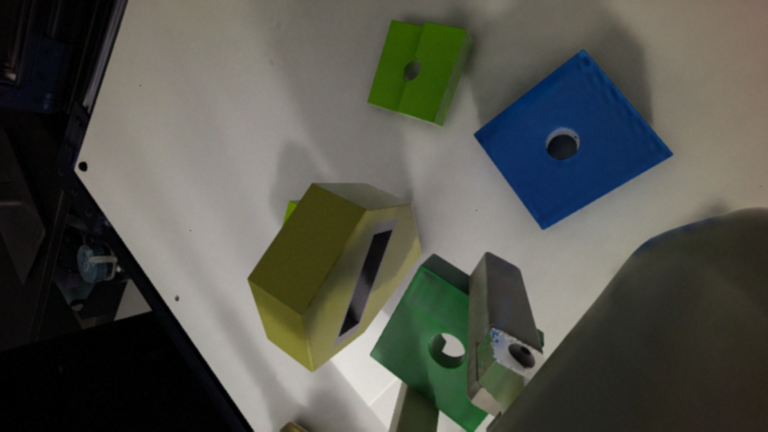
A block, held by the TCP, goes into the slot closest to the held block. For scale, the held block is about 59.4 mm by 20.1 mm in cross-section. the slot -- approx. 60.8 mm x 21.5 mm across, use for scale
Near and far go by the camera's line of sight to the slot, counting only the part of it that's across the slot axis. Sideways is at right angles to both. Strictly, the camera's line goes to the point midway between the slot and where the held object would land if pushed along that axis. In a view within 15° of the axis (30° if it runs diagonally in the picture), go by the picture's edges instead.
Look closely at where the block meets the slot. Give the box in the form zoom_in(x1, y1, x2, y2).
zoom_in(280, 180, 510, 410)
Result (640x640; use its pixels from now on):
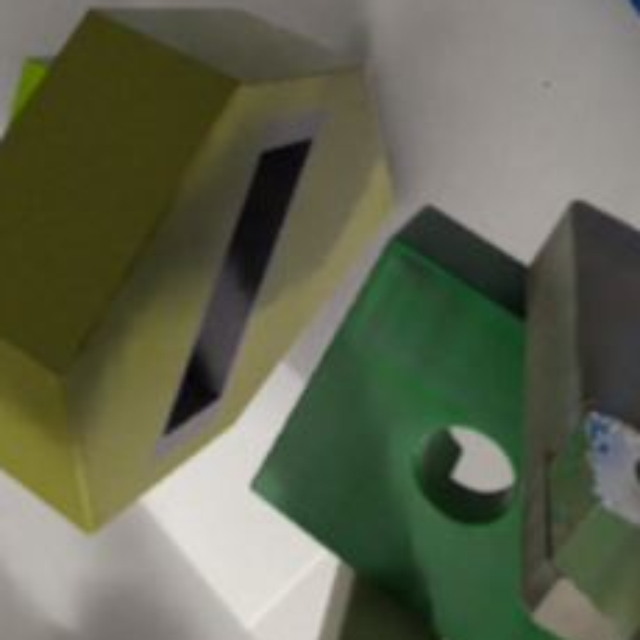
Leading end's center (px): (336, 345)
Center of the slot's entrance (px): (238, 286)
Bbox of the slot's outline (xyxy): [161, 137, 313, 439]
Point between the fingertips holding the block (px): (487, 411)
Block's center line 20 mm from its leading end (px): (429, 411)
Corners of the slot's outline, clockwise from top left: (261, 151), (313, 137), (219, 398), (161, 439)
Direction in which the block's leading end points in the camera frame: [-0.81, -0.51, 0.28]
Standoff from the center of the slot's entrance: 22 mm
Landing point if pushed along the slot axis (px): (237, 288)
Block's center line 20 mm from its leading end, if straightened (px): (433, 402)
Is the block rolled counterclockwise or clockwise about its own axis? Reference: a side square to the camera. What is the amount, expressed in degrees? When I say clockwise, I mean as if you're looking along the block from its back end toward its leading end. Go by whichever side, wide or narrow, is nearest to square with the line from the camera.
Counterclockwise, 32°
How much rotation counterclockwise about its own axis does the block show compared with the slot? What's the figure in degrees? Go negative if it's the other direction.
3
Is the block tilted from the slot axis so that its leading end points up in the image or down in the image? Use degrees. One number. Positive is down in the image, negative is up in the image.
-5
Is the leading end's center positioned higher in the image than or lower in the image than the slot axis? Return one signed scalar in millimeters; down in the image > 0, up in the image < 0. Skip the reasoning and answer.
0
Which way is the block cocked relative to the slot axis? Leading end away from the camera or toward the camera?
Toward
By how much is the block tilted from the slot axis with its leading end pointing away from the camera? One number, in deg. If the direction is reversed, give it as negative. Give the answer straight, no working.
-7
